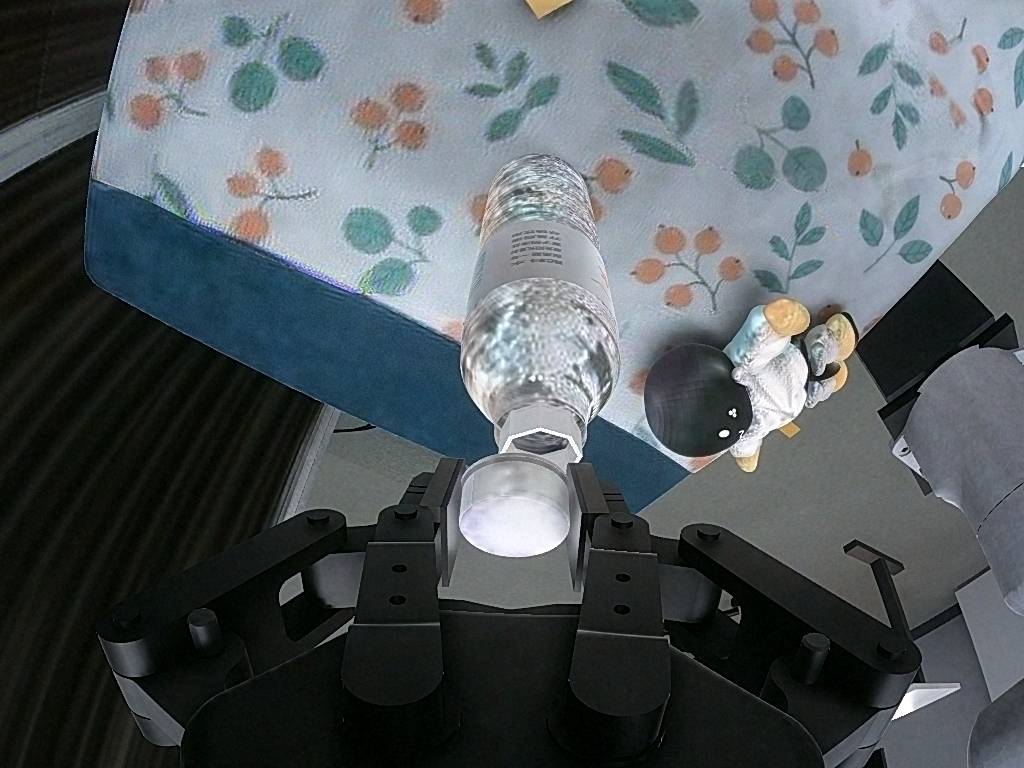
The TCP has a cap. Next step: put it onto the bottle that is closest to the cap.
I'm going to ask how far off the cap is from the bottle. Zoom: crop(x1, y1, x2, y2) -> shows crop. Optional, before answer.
crop(430, 380, 630, 580)
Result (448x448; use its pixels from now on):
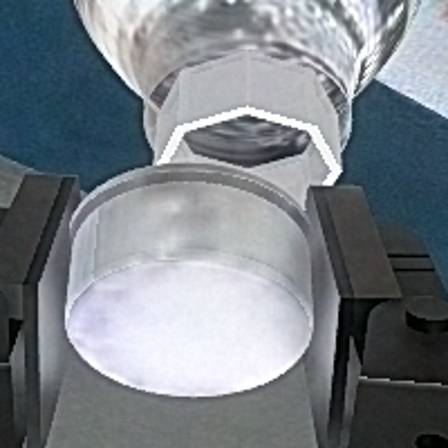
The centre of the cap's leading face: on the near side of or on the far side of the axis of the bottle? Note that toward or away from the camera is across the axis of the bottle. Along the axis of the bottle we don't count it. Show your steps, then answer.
Leading end at [191, 245], bottle at [247, 172]
Gap along the axis ≈ 15.2 mm
Pushed straight on, it lands at [195, 156]
Its miss has a component of 14.8 px to the near side
Scale that way ≈ 4.84 px/mm
Offset = 14.8 / 4.84 = 3.1 mm
So: Near side
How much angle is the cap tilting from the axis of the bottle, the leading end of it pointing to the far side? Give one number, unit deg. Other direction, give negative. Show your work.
If it were straight, the cap would be seen about 53° from end-on
It's seen about 51° from end-on
Its tail end leans 53 - 51 = 2° to the near side, so its leading end points to the far side
So: 2
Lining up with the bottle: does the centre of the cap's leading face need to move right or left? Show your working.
Leading end at [191, 245], bottle at [247, 172]
Gap along the axis ≈ 15.2 mm
Pushed straight on, it lands at [195, 156]
Its miss has a component of 52.6 px left
Scale that way ≈ 7.35 px/mm
Offset = 52.6 / 7.35 = 7.2 mm
So: Right
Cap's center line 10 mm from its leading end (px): [189, 308]
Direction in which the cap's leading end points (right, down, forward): [0.03, -0.64, 0.77]
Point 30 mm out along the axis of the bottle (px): [246, 358]
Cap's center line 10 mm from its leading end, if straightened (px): [188, 310]
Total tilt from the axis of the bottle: 2 degrees
